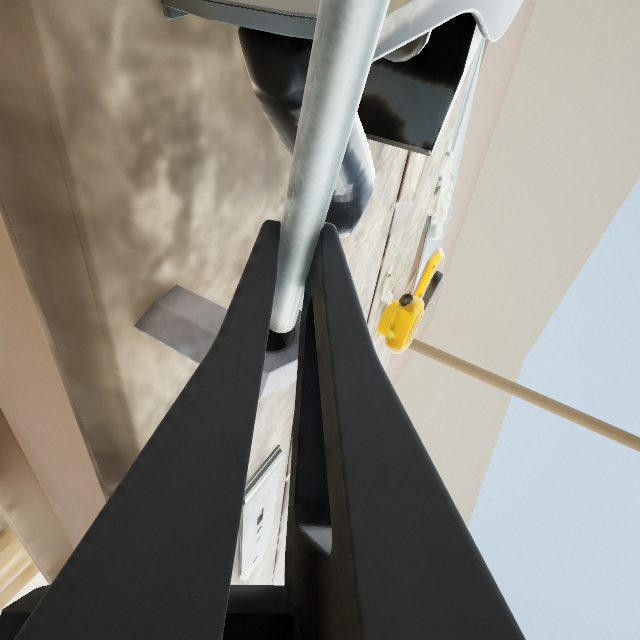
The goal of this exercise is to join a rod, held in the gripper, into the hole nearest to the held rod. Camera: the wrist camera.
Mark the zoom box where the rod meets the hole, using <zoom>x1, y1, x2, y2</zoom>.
<zoom>230, 250, 360, 380</zoom>
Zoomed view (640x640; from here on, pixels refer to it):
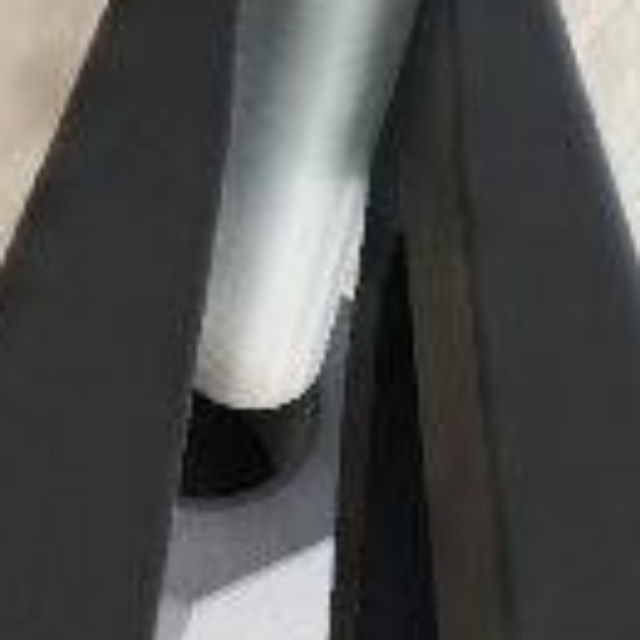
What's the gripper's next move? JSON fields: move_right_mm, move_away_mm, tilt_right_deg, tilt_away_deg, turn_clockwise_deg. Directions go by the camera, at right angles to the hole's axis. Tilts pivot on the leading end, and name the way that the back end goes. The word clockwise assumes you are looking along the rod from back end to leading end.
{"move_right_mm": -1.8, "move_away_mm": -1.8, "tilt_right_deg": 2, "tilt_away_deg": -3, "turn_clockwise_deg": 0}
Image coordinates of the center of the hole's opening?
(199, 397)
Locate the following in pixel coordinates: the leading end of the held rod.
(246, 351)
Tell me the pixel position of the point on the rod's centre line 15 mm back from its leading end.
(283, 197)
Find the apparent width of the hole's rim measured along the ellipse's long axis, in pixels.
224
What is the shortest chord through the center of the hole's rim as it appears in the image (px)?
195
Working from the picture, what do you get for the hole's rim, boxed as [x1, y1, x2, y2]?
[88, 300, 309, 499]
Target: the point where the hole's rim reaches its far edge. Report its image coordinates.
(227, 305)
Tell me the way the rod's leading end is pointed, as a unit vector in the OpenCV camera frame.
[-0.20, 0.52, 0.83]
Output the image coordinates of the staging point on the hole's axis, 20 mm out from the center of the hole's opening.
(250, 216)
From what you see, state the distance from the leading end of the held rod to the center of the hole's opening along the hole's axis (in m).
0.0035
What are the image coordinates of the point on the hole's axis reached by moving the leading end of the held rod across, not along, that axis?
(207, 369)
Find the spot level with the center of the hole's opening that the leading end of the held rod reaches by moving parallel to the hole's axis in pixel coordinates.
(237, 379)
